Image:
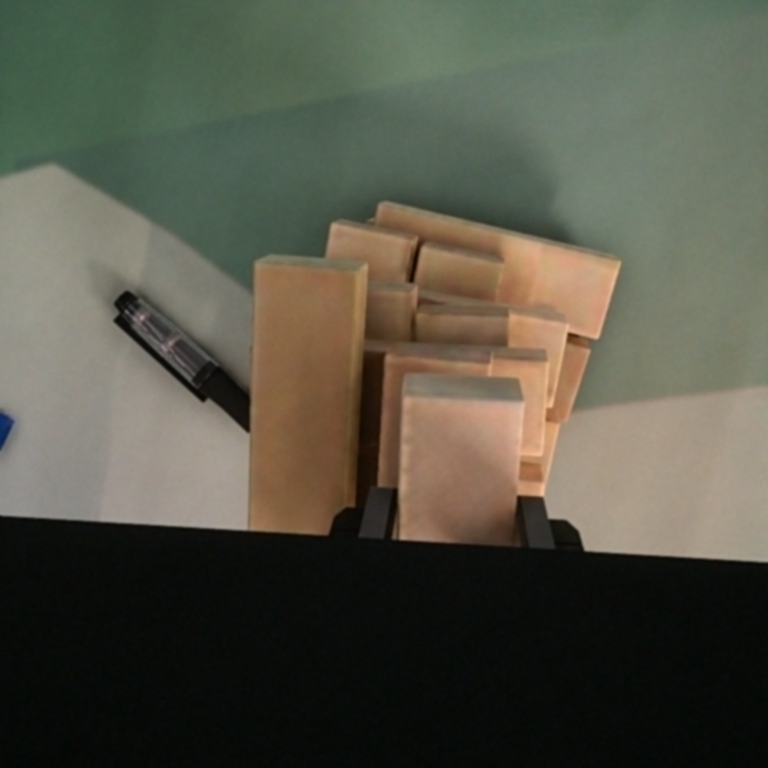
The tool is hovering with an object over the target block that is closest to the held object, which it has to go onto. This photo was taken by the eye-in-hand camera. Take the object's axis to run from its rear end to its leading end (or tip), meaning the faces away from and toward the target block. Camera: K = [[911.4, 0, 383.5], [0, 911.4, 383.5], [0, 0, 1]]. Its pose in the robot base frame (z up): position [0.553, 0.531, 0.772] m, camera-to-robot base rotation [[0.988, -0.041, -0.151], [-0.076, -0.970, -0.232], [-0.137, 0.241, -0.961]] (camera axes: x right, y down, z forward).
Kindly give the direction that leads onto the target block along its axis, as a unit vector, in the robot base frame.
[0.00, 0.00, -1.00]
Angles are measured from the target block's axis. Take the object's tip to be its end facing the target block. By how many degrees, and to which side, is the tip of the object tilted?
5° to the left
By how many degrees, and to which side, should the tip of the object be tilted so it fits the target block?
5° to the right
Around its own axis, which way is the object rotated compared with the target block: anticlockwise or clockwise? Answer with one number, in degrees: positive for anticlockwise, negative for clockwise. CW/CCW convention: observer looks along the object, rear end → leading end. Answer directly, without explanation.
1
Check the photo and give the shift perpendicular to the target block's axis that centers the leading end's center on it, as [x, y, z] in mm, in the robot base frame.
[-6.9, 0.6, 0.0]
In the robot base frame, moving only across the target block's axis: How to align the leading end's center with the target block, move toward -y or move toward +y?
+y
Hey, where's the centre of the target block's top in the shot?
(427, 510)
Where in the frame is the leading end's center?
(453, 529)
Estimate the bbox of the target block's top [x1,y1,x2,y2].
[367, 352, 493, 657]
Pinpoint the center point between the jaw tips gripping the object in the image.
(454, 544)
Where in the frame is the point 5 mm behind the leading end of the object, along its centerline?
(453, 540)
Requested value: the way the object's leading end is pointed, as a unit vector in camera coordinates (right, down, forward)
[0.07, -0.33, 0.94]
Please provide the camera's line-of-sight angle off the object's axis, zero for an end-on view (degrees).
28°
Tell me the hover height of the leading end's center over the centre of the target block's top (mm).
10 mm
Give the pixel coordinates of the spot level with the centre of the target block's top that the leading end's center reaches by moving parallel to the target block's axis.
(456, 512)
